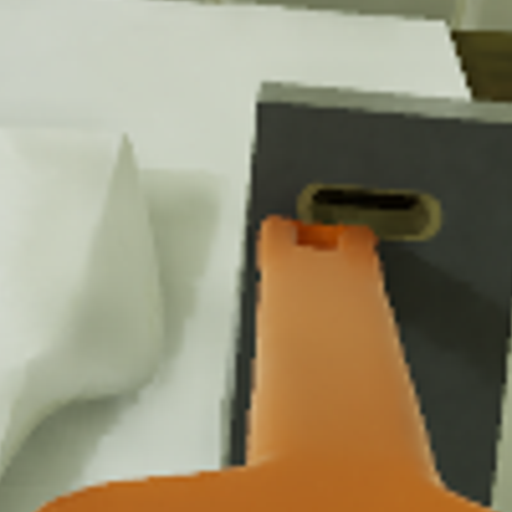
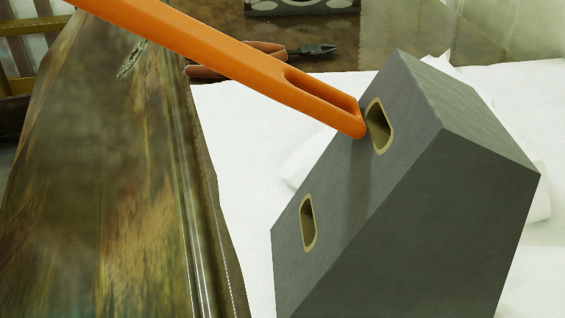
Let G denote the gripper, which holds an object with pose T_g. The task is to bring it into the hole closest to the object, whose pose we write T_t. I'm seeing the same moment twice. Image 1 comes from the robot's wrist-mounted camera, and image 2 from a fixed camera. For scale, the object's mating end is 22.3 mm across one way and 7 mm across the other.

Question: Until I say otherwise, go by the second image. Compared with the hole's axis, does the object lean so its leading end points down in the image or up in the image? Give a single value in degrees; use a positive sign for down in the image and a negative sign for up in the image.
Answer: 1
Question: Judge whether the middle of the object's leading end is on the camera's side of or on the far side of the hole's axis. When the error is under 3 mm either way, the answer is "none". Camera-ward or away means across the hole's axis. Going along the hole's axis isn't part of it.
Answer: Far side
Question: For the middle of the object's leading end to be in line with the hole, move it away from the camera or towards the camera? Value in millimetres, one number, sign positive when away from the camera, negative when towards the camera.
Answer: -10.8
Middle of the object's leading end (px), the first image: (317, 236)
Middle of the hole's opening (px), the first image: (369, 212)
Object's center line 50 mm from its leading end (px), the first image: (321, 288)
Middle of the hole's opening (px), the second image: (377, 125)
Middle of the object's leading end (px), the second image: (359, 120)
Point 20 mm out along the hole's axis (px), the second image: (326, 101)
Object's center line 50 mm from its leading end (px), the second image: (230, 59)
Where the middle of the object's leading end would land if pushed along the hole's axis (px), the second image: (363, 122)
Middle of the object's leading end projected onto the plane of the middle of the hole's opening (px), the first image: (317, 235)
